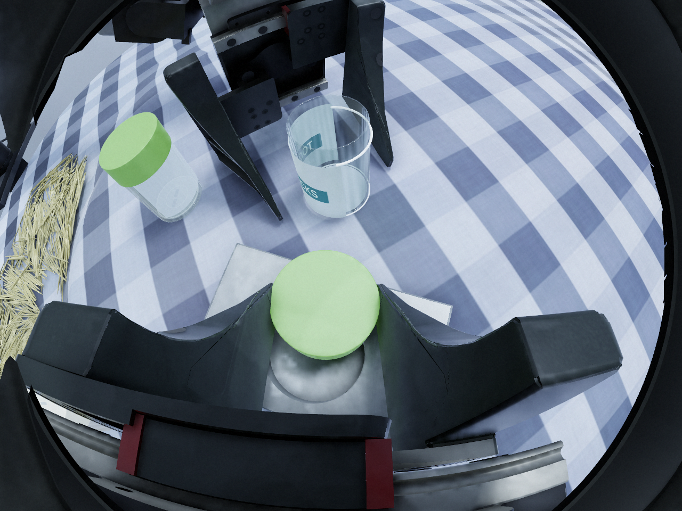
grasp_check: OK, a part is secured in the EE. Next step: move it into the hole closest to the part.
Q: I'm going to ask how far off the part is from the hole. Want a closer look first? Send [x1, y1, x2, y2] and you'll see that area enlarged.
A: [150, 180, 450, 480]
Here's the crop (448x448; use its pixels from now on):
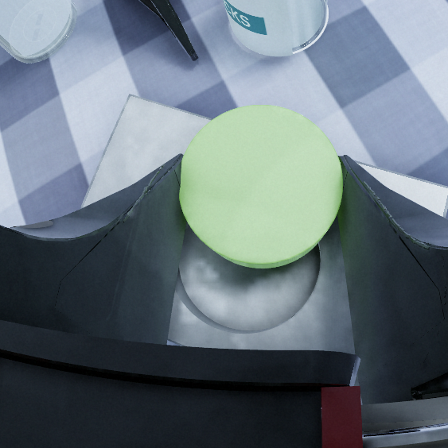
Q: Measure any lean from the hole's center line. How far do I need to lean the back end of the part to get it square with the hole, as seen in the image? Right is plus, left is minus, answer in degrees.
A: -5°
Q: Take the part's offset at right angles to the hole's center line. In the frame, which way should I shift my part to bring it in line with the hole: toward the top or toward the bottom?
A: bottom
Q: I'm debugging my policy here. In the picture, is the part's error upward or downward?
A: Upward
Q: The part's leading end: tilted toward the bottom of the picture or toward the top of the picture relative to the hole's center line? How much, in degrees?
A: down, 1°
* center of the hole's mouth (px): [242, 257]
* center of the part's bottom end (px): [262, 196]
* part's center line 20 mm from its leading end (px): [260, 181]
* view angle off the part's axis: 12°
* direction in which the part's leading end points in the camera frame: [-0.02, 0.39, 0.92]
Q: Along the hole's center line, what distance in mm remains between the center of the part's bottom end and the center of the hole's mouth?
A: Unclear when looking along the axis: about 0 to 17 mm. A side view would settle it.
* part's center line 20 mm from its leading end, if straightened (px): [254, 182]
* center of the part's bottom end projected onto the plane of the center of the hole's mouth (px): [263, 199]
